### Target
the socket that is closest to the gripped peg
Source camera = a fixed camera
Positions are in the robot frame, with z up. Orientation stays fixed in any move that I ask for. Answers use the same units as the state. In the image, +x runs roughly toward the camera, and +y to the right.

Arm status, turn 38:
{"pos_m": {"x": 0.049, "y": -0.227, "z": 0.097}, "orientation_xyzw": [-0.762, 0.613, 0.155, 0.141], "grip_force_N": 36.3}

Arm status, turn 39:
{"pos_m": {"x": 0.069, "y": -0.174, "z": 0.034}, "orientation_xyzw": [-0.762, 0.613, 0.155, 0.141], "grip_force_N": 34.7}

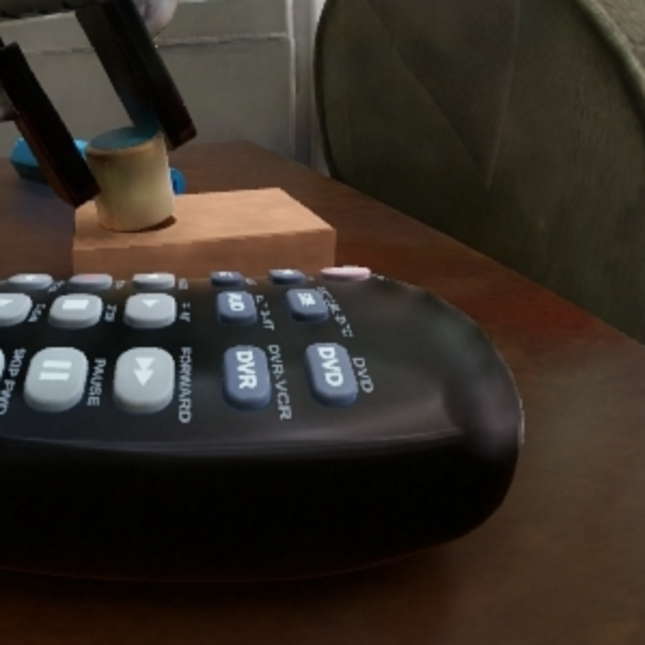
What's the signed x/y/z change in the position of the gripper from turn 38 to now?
{"x": 0.020, "y": 0.053, "z": -0.063}

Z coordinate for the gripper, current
0.034
